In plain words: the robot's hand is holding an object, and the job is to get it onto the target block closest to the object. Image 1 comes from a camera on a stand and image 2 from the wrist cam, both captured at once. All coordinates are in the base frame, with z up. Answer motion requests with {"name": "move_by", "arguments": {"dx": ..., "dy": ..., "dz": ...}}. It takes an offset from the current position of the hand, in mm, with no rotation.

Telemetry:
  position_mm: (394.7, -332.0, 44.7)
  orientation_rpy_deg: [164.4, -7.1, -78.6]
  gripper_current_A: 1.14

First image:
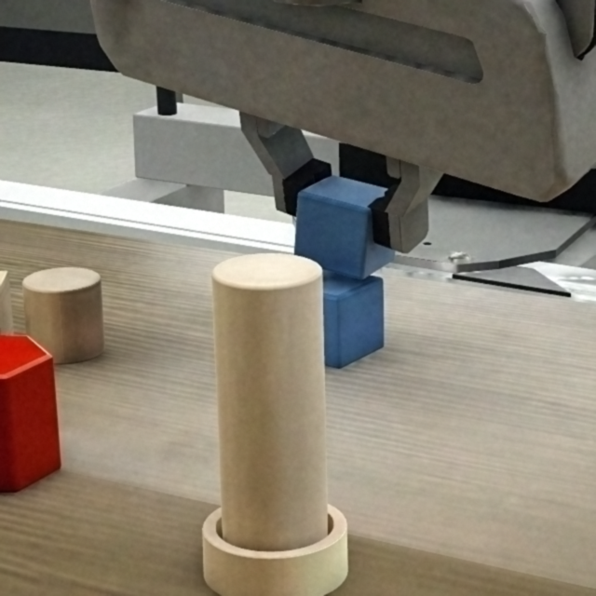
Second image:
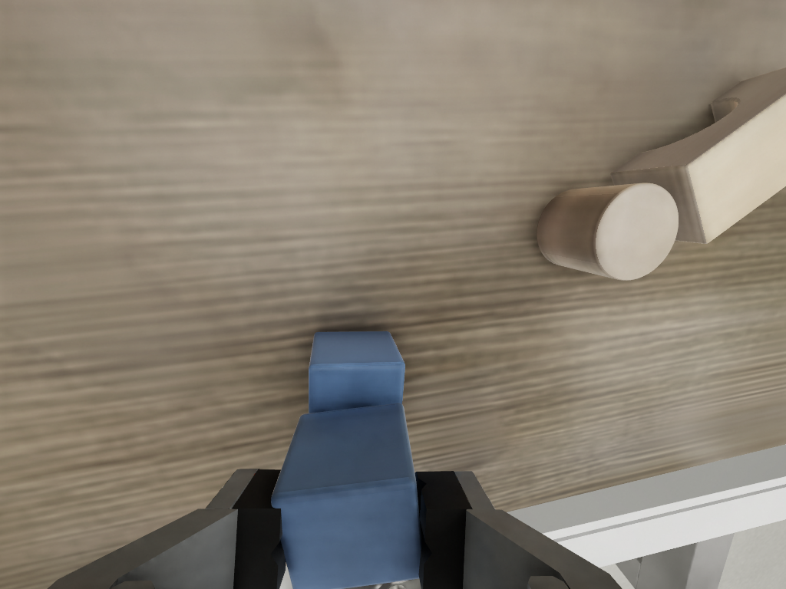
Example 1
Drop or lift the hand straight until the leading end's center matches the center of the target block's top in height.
{"name": "move_by", "arguments": {"dx": 0.0, "dy": 0.0, "dz": -4.7}}
